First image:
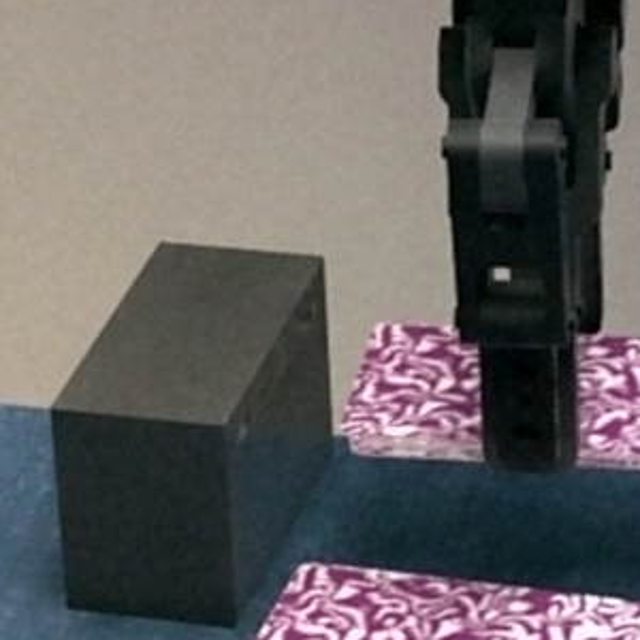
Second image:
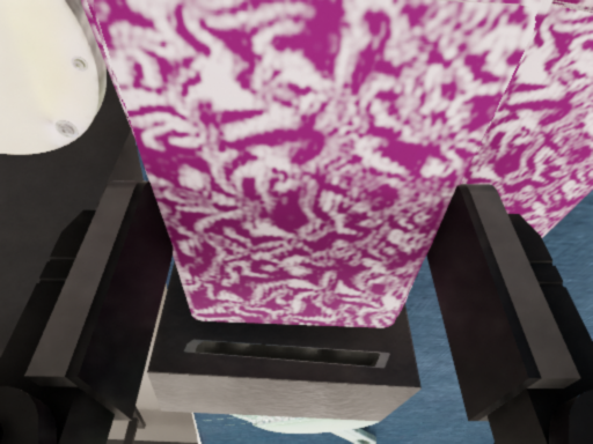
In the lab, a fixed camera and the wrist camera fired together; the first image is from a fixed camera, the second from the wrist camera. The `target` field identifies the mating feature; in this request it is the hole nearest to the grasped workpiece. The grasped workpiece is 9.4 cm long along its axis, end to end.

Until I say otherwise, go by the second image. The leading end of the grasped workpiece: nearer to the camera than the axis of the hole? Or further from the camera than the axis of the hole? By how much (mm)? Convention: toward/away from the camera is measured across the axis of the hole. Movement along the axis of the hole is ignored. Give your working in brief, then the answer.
The second image: leading end at [298, 320], hole at [290, 354]
The first image: leading end at [353, 384], hole at [277, 369]
Let g be the gap along the axis, d the offset away from the second image's camera, and s the offset to the right in the second image
s ≈ -1.3 mm
In the second image it looks 9.3 mm out along the axis: 0.39 g + 0.92 d + 0.01 s = 9.3
In the first image it looks 18.5 mm out along the axis: 0.96 g + 0.05 d - 0.27 s = 18.5
Solving: g = 18.8 mm, d = 2.2 mm
So: further, 2.2 mm
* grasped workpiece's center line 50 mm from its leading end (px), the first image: [562, 395]
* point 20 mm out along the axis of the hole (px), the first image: [357, 377]
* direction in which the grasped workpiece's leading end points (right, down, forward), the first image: [-0.98, -0.06, 0.21]
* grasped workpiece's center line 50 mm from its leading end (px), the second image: [303, 200]
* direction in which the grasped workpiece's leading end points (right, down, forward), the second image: [-0.01, 0.67, 0.75]
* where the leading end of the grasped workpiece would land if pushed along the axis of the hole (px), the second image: [289, 346]
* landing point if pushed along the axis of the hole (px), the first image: [278, 377]
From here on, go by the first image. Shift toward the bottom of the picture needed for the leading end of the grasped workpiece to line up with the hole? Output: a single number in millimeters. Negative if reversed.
-2.0
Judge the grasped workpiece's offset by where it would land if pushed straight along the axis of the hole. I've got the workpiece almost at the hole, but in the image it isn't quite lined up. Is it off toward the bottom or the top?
bottom
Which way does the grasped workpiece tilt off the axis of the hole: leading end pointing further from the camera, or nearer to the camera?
nearer
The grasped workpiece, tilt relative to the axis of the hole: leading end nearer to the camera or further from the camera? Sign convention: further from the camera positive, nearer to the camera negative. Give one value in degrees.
-8
